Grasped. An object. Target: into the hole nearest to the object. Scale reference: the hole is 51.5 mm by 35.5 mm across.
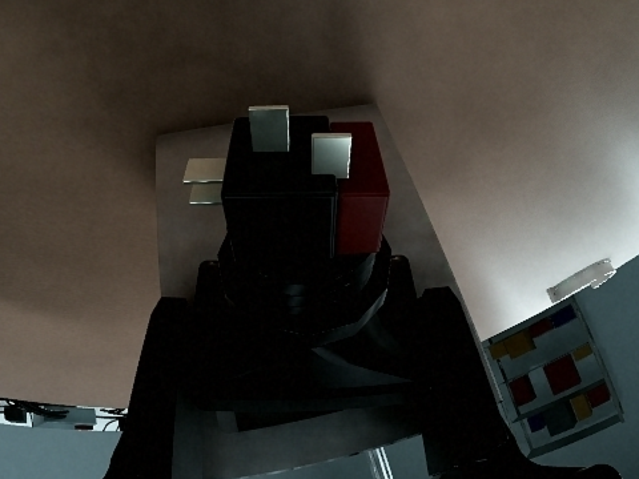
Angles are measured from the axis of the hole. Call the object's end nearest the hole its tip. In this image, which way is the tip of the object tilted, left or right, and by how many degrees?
Right, 2 degrees

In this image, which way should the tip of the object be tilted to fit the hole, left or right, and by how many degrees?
Left, 2 degrees

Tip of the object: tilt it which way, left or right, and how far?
2° to the left

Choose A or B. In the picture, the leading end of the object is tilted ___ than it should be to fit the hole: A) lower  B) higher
A

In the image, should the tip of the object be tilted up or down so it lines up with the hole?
up

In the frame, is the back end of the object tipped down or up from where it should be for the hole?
up

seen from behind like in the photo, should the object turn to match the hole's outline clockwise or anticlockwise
anticlockwise

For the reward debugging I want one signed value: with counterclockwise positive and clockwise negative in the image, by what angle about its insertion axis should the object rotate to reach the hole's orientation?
11°
